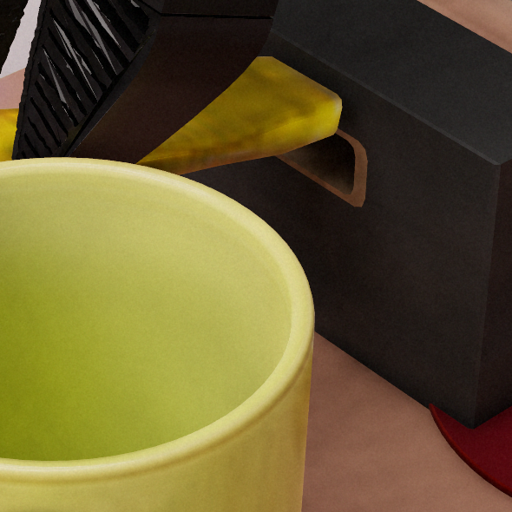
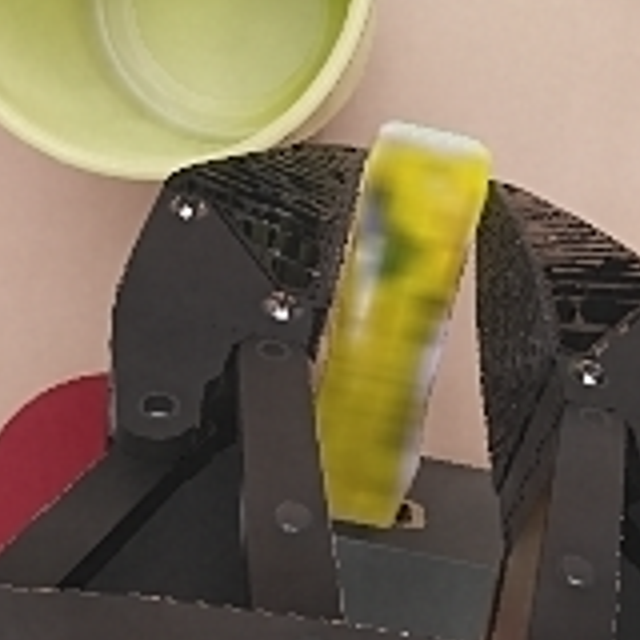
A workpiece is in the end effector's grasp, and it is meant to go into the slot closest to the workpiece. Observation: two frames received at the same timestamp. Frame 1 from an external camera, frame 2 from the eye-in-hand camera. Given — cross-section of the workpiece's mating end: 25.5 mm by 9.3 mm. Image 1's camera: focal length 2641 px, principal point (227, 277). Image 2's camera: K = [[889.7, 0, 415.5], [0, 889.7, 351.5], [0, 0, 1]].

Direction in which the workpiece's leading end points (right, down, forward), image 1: [0.70, -0.18, 0.69]
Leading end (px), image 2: (346, 511)
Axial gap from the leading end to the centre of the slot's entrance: 3.4 mm
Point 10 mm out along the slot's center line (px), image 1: (267, 159)
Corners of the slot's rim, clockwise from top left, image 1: (255, 83), (356, 145), (352, 199), (253, 136)
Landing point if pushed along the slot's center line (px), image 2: (343, 524)
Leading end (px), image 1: (303, 94)
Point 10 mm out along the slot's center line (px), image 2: (364, 466)
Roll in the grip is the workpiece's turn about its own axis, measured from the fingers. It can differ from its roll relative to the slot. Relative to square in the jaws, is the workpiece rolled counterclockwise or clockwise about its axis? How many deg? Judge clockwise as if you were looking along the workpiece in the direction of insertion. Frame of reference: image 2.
Clockwise, 0.8°
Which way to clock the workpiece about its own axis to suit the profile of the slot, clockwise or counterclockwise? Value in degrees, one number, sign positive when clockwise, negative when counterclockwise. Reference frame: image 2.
0.7
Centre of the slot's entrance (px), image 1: (303, 141)
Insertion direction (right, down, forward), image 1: [0.74, -0.39, 0.54]
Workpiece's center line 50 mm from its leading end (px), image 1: (117, 129)
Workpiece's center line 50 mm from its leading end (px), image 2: (390, 328)
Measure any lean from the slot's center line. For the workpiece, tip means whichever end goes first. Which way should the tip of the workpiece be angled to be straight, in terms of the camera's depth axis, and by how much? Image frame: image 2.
Toward the camera, 15.2°
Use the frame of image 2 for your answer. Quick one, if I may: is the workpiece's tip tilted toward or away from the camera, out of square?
Away
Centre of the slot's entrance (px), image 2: (355, 503)
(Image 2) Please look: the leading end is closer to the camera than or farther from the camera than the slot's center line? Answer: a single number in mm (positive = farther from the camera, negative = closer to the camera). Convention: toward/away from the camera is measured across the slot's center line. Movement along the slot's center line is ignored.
-14.0
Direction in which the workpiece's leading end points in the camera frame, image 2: [-0.22, 0.85, 0.47]
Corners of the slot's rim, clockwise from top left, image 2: (301, 481), (410, 504), (412, 525), (296, 501)
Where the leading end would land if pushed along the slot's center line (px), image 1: (315, 88)
